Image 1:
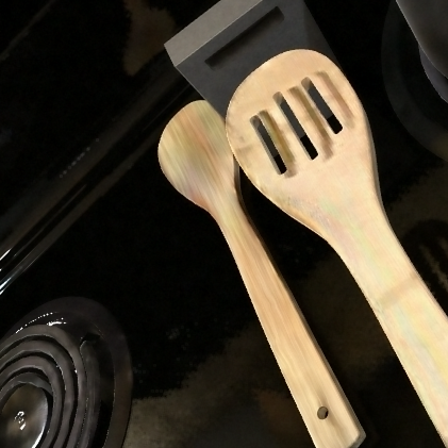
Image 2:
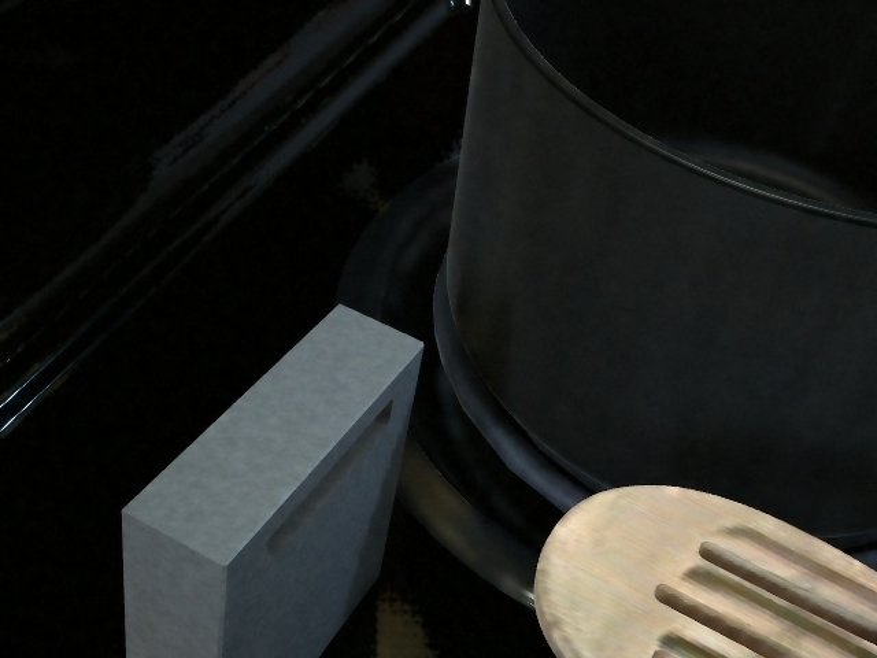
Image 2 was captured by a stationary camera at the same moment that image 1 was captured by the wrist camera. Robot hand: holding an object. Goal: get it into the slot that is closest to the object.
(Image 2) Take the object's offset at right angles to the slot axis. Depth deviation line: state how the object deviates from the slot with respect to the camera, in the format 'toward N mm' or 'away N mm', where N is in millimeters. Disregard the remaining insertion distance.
toward 8 mm

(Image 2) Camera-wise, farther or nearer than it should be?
Nearer

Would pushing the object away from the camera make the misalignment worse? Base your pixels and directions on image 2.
No

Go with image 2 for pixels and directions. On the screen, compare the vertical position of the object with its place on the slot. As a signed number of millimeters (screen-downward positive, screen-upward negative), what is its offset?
-8 mm

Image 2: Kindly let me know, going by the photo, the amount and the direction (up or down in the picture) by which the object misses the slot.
Up, 8 mm
